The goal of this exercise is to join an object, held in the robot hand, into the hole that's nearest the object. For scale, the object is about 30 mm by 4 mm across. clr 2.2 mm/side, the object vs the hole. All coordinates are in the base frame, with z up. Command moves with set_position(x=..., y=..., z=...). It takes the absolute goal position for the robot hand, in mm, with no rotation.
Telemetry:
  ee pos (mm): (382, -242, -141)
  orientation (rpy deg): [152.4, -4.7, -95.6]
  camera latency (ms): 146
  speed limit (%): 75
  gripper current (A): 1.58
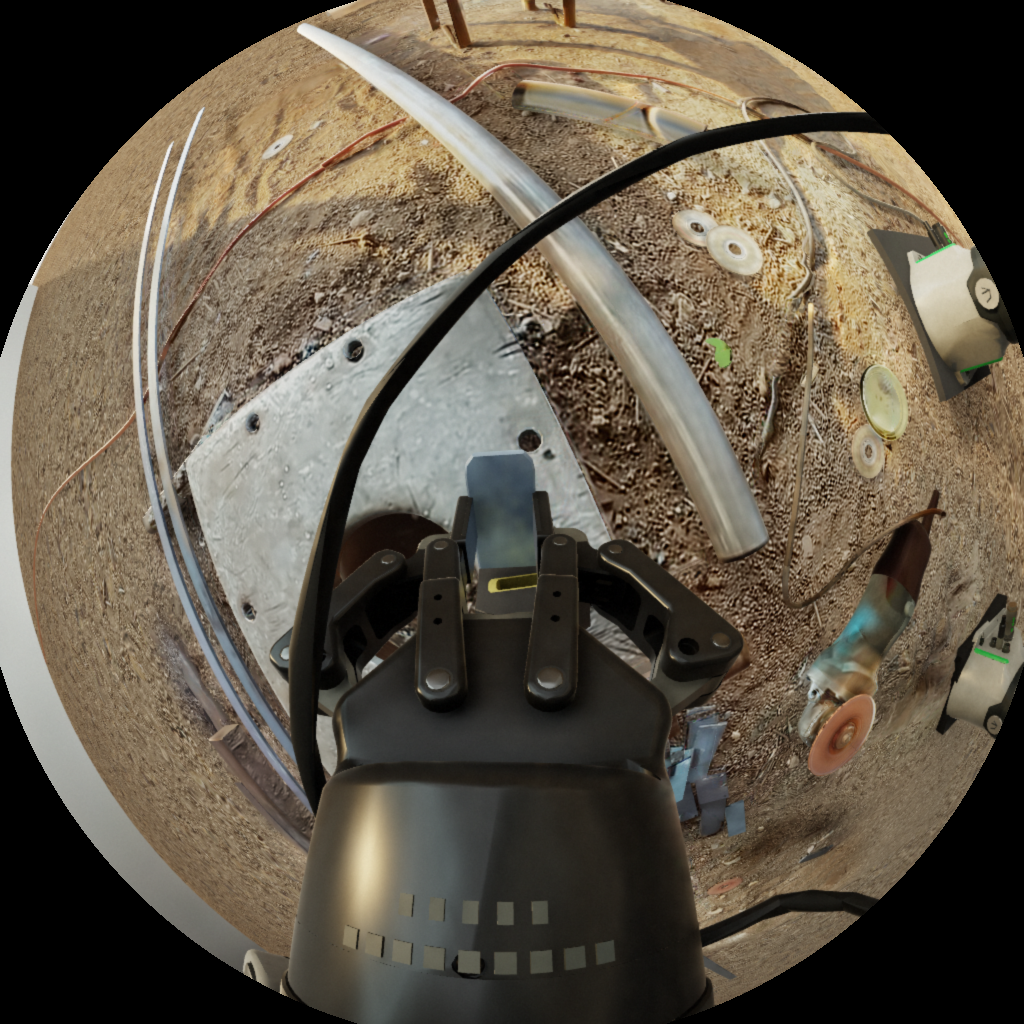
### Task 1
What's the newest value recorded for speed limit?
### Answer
75%
